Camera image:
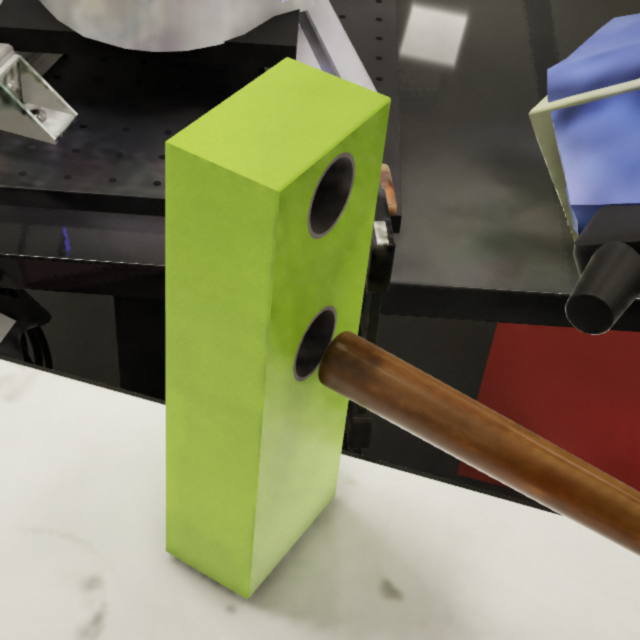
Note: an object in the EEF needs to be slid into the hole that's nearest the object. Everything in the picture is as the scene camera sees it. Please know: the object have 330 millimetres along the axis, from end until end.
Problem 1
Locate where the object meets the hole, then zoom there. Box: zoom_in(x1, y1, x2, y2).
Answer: zoom_in(230, 160, 540, 470)
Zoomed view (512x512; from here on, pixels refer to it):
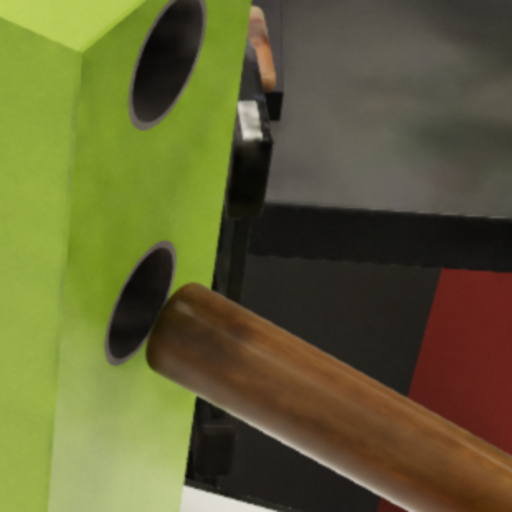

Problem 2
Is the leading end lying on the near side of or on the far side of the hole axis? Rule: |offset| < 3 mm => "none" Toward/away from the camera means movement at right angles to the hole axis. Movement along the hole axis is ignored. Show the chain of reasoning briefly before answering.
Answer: Leading end at (164, 320), hole at (141, 303)
Gap along the axis ≈ 5.1 mm
Pushed straight in, it lands at (138, 307)
Its miss has a component of 0.6 px to the near side
Scale that way ≈ 2.09 px/mm
Offset = 0.6 / 2.09 = 0.3 mm
=> none

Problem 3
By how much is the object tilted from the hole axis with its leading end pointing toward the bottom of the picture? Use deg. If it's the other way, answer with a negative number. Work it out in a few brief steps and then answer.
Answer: Leading end at (164, 320)
50 mm back along its center line: (430, 468)
If it were straight, that would be at (435, 453)
The difference has a component of 16.3 px toward the bottom of the picture
At about 6.39 px/mm, that's 16.3 / 6.39 = 2.6 mm
Its back end leans asin(2.6 / 50) = 3° that way, so its leading end points toward the top of the picture
=> -3

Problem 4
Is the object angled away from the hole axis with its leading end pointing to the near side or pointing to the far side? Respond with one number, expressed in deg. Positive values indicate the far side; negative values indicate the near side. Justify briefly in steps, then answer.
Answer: If it were straight, the object would be seen about 70° from end-on
It's seen about 73° from end-on
Its back end leans 73 - 70 = 3° to the far side, so its leading end points to the near side
=> -3
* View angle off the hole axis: 70°
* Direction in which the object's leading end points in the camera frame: [-0.83, -0.46, 0.31]
